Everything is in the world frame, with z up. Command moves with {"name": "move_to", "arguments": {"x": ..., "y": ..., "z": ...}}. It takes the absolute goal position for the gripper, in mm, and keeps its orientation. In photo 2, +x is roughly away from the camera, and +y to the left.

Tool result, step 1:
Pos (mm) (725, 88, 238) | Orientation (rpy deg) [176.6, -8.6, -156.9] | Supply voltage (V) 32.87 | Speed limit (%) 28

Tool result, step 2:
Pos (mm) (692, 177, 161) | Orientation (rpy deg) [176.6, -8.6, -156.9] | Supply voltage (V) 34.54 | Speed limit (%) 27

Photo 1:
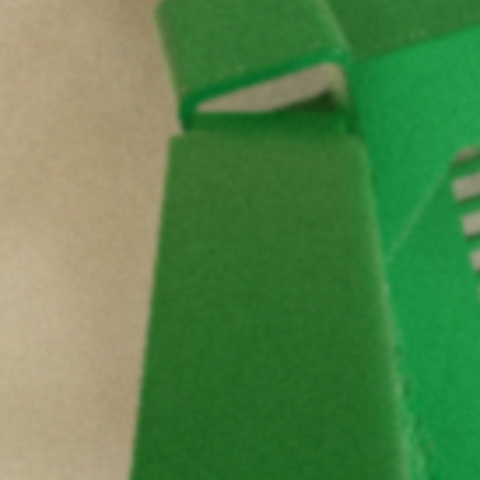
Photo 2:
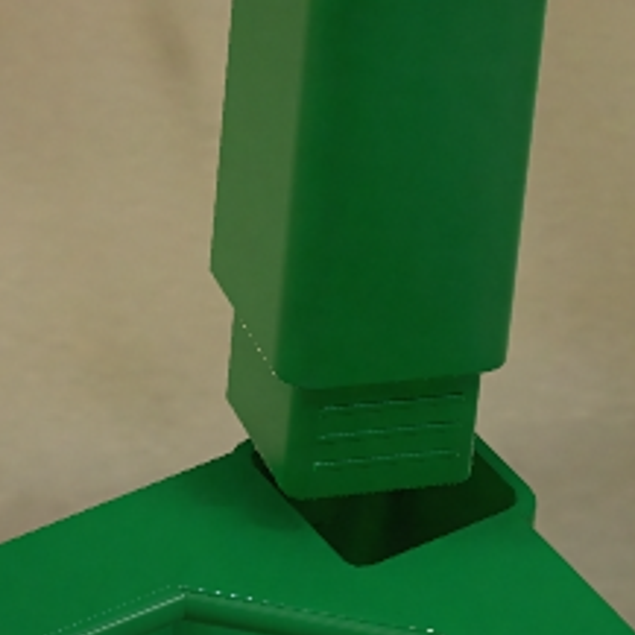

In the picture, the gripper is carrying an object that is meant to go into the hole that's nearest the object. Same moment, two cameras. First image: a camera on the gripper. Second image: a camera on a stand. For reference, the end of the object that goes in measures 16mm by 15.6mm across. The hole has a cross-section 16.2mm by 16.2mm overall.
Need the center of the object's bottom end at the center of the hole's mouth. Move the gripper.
{"name": "move_to", "arguments": {"x": 691, "y": 174, "z": 158}}
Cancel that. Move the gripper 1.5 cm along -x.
{"name": "move_to", "arguments": {"x": 677, "y": 177, "z": 161}}
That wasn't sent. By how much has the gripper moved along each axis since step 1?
(-33, 89, -77)
